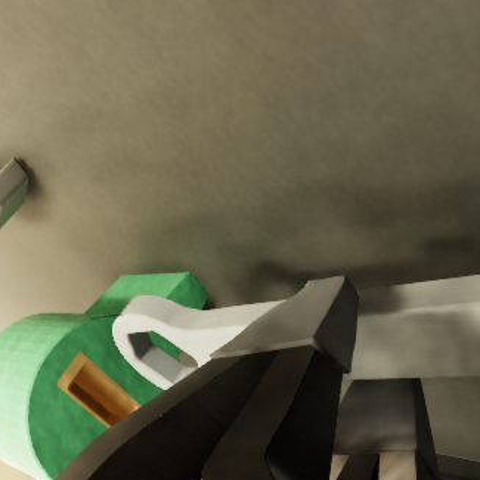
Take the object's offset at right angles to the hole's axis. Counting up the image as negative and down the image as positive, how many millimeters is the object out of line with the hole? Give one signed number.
-19.7 mm
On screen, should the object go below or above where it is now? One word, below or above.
below
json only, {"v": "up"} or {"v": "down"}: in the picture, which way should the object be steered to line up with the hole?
{"v": "down"}
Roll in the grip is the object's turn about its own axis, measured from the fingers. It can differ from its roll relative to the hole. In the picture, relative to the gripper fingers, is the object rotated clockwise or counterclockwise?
It's rotated clockwise.
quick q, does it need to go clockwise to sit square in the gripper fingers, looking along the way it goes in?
no
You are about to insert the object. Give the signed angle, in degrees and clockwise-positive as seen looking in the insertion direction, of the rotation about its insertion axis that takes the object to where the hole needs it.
-5°
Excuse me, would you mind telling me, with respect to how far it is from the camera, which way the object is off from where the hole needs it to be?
Too near the camera
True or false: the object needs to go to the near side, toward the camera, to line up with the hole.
False
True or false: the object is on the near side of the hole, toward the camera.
True
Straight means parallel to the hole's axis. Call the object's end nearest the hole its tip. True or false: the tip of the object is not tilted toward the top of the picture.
True
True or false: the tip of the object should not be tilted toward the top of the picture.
False
